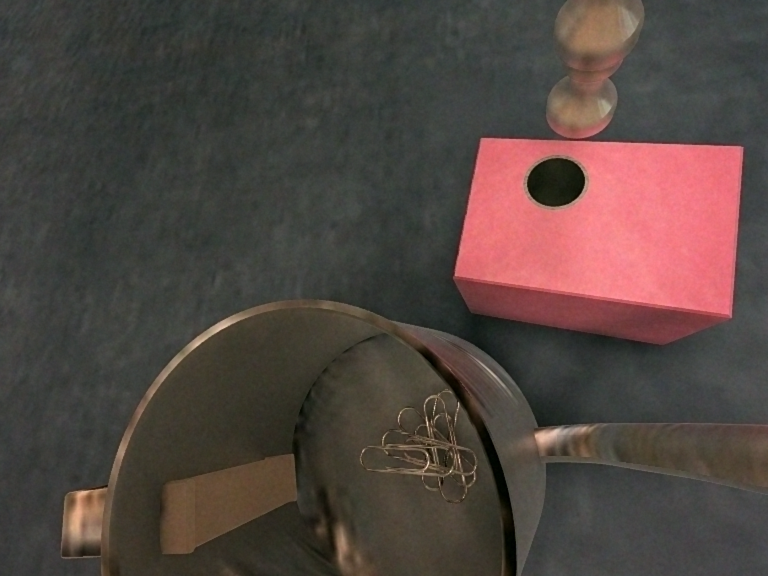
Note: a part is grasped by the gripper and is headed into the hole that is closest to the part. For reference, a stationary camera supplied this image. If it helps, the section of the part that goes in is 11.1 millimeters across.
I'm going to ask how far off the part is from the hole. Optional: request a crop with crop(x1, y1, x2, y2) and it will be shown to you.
crop(380, 0, 720, 340)
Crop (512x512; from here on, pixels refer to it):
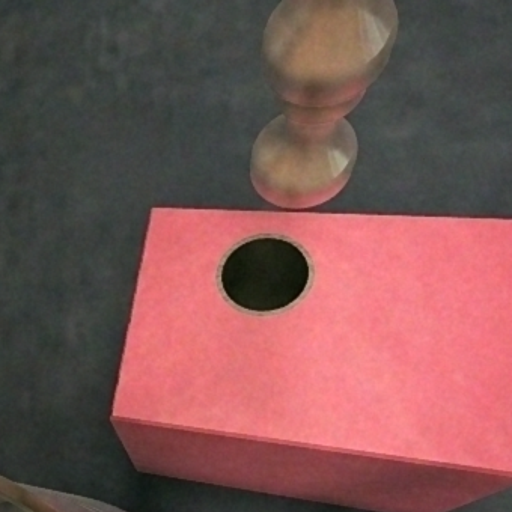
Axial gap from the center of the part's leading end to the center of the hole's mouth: 21.3 mm
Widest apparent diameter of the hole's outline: 88 px
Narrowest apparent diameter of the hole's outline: 72 px
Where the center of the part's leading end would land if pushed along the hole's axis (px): [279, 261]
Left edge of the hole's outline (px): [222, 270]
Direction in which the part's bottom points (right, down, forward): [0.27, 0.26, 0.93]

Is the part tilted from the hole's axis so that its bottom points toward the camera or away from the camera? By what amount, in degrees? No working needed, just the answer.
Toward, 0.9°

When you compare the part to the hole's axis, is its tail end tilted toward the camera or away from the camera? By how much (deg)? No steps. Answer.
Away, 0.9°
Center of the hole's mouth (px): [264, 274]
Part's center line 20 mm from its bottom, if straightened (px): [329, 28]
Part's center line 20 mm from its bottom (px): [332, 25]

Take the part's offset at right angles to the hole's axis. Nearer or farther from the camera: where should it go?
nearer

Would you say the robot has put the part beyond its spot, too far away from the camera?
Yes
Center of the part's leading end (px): [298, 171]
